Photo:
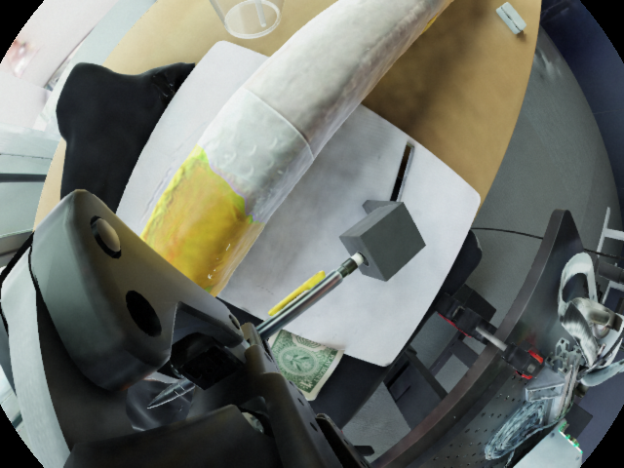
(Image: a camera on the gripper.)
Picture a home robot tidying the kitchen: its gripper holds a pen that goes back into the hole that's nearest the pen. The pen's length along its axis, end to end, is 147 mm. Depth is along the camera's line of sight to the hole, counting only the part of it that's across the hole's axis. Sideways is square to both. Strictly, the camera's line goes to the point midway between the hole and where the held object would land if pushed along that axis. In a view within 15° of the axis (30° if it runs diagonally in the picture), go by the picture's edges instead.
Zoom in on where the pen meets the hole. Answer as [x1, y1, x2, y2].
[300, 210, 400, 310]
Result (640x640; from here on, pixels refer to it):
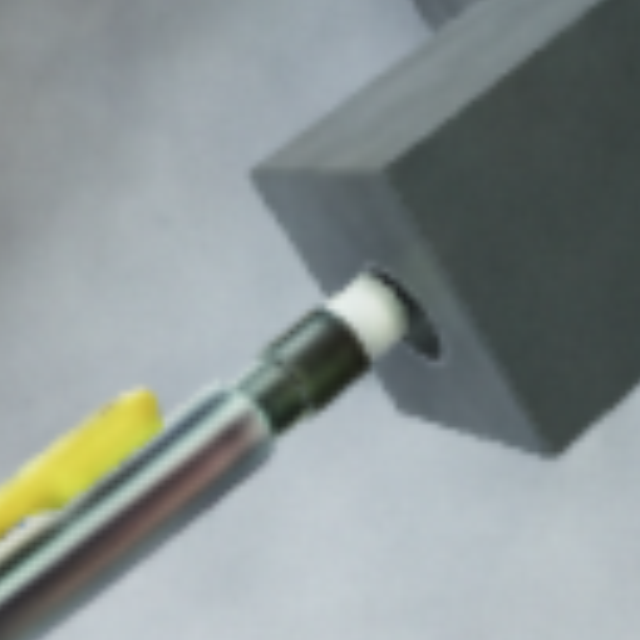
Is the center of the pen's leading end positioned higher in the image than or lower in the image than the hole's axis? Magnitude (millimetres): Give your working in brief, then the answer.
Leading end at (385, 302), hole at (404, 315)
Gap along the axis ≈ 1.8 mm
Pushed straight in, it lands at (401, 290)
Its miss has a component of 21.2 px toward the top of the picture
Scale that way ≈ 11.38 px/mm
Offset = 21.2 / 11.38 = 1.9 mm
Answer: 1.9 mm higher
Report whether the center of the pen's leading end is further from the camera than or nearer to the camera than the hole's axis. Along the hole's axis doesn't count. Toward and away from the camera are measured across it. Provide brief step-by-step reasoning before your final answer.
Leading end at (385, 302), hole at (404, 315)
Gap along the axis ≈ 1.8 mm
Pushed straight in, it lands at (401, 290)
Its miss has a component of 13.2 px nearer to the camera
Scale that way ≈ 3.72 px/mm
Offset = 13.2 / 3.72 = 3.5 mm
Answer: nearer
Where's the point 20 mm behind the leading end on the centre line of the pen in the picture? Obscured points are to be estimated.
(211, 444)
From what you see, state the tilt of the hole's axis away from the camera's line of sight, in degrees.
71
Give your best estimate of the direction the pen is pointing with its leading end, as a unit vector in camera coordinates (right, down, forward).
[0.77, -0.55, 0.32]
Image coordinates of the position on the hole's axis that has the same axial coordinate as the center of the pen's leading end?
(389, 327)
